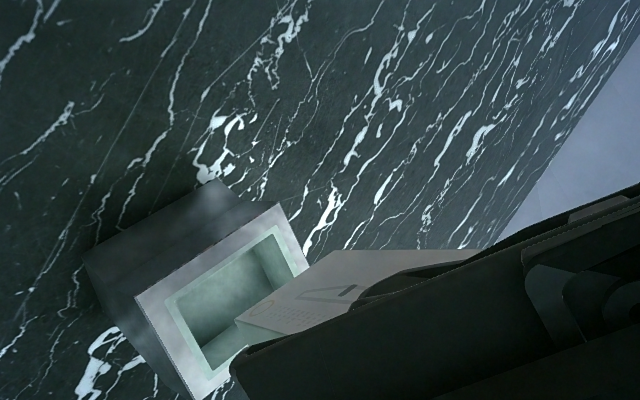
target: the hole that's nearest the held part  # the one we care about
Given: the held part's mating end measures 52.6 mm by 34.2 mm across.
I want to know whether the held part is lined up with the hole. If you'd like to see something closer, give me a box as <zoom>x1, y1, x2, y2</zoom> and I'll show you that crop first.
<zoom>100, 110, 390, 400</zoom>
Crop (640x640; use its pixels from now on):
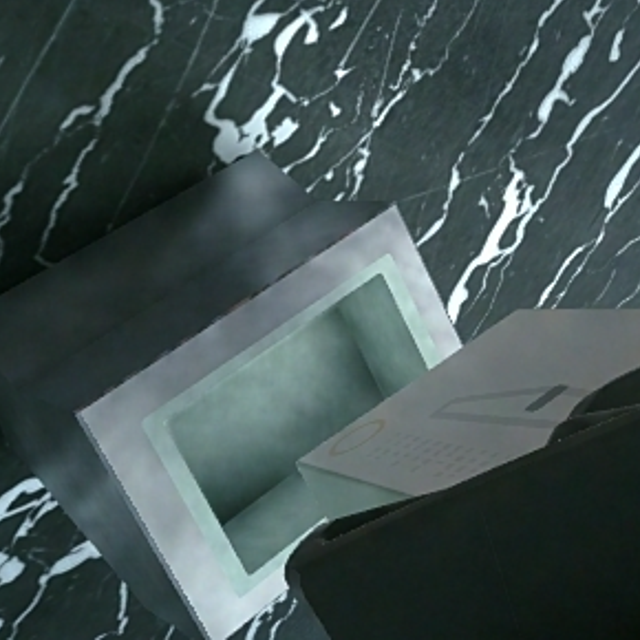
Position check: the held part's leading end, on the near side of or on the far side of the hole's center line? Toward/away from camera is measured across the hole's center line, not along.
Far side
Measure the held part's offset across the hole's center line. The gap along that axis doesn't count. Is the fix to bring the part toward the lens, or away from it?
Toward the lens, 10.4 mm.
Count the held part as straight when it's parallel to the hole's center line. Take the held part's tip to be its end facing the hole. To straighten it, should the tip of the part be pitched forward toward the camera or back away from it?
The tip should be pitched forward toward the camera.
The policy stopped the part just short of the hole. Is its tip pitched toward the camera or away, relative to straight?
Its tip is pitched away from the camera.
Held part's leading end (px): (453,459)
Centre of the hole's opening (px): (317,419)
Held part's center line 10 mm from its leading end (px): (477,464)
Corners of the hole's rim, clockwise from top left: (161,421), (381,271), (452,417), (248,577)
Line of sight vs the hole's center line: 30°
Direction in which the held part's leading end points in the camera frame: [-0.44, 0.07, 0.90]
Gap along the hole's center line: 35.1 mm
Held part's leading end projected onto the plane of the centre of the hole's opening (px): (358,433)
